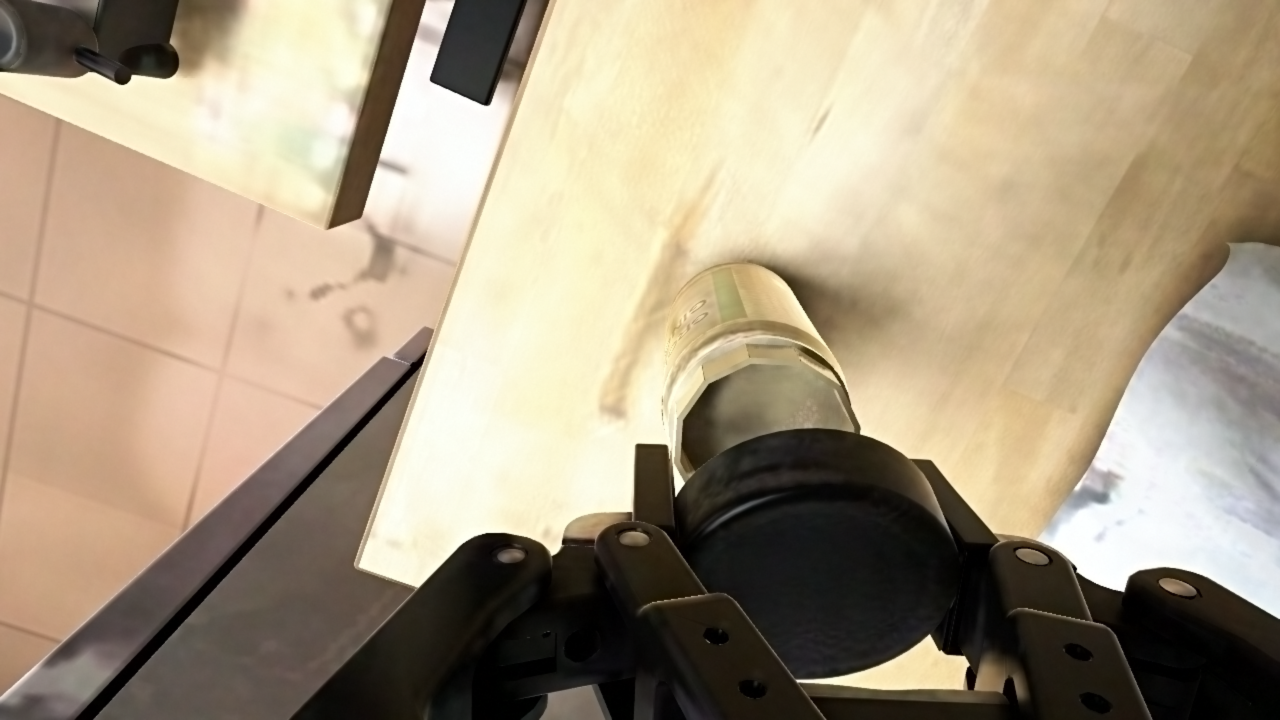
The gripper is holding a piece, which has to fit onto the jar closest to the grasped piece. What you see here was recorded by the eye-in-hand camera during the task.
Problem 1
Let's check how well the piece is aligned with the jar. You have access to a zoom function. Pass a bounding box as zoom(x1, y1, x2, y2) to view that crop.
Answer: zoom(540, 280, 980, 720)
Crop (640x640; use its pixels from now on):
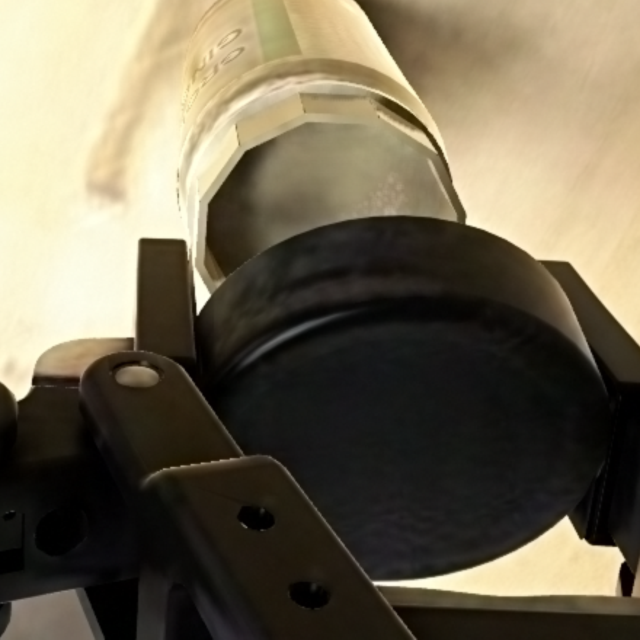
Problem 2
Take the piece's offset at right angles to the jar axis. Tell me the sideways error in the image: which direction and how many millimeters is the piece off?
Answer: Right, 1.1 mm
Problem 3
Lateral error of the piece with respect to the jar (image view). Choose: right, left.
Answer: Right
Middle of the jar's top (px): (328, 241)
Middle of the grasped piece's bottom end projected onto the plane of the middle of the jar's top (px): (335, 240)
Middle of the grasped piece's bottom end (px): (377, 363)
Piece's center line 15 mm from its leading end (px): (396, 457)
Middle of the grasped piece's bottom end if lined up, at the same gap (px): (368, 364)
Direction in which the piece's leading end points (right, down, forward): [0.02, -0.54, 0.84]
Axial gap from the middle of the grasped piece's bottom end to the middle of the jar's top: 38.0 mm
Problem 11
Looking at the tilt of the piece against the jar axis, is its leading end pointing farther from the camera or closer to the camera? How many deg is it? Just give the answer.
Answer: Closer, 14 deg
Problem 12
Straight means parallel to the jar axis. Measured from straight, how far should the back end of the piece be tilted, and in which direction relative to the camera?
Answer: 14°, toward the camera
